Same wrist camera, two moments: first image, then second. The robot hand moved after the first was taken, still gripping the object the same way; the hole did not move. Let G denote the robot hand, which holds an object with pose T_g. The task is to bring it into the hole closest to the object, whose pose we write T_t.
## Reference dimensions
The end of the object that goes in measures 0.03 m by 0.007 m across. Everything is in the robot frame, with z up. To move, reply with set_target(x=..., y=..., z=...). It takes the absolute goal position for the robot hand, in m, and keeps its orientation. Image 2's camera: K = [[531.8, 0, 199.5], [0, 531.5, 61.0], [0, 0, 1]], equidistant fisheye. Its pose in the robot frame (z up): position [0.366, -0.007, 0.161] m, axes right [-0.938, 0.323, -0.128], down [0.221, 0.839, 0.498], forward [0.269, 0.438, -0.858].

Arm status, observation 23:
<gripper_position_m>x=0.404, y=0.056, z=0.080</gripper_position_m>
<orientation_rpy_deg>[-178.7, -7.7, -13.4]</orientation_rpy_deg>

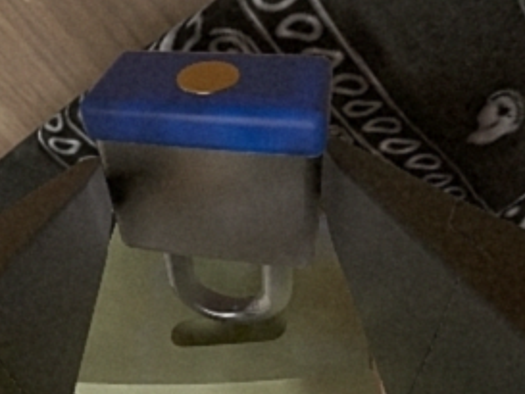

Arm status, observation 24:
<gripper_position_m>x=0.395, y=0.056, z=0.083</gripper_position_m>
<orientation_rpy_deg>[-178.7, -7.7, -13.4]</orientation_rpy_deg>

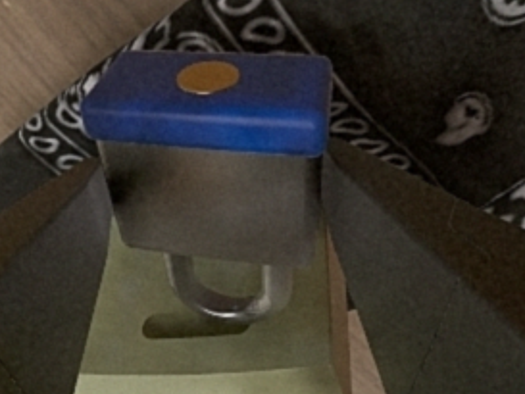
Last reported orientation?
[-178.7, -7.7, -13.4]

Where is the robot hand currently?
x=0.395, y=0.056, z=0.083

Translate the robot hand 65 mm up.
set_target(x=0.395, y=0.056, z=0.148)
